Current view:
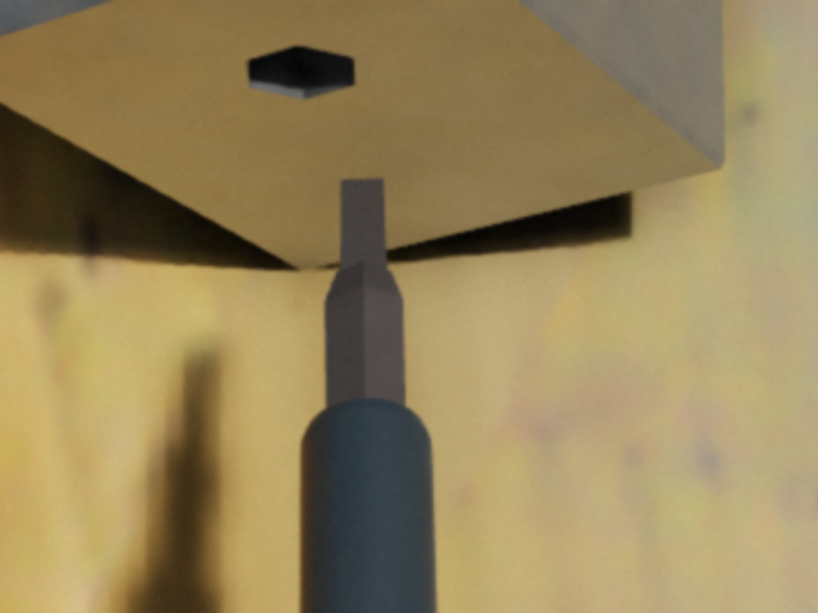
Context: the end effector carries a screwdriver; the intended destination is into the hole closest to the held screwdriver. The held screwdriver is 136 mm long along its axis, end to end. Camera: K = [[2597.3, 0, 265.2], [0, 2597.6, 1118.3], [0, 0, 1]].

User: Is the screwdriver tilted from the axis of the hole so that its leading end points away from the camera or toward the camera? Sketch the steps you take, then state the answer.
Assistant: If it were straight, the screwdriver would be seen about 68° from end-on
It's seen about 48° from end-on
Its tail end leans 68 - 48 = 20° toward the camera, so its leading end points away from the camera
Answer: Away
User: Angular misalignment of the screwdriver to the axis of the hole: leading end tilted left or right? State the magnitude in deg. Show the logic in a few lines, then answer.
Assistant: Leading end at (362, 181)
20 mm back along its center line: (366, 472)
If it were straight, that would be at (369, 530)
The difference has a component of 3.1 px left
At about 18.11 px/mm, that's 3.1 / 18.11 = 0.2 mm
Its tail end leans asin(0.2 / 20) = 1° that way, so its leading end points right
Answer: Right, 1°
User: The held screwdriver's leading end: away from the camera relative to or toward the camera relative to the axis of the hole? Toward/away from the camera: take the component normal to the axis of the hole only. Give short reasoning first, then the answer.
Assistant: Leading end at (362, 181), hole at (301, 73)
Gap along the axis ≈ 7.5 mm
Pushed straight in, it lands at (359, 50)
Its miss has a component of 20.9 px toward the camera
Scale that way ≈ 7.58 px/mm
Offset = 20.9 / 7.58 = 2.8 mm
Answer: Toward
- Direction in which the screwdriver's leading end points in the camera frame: [0.00, -0.92, 0.38]
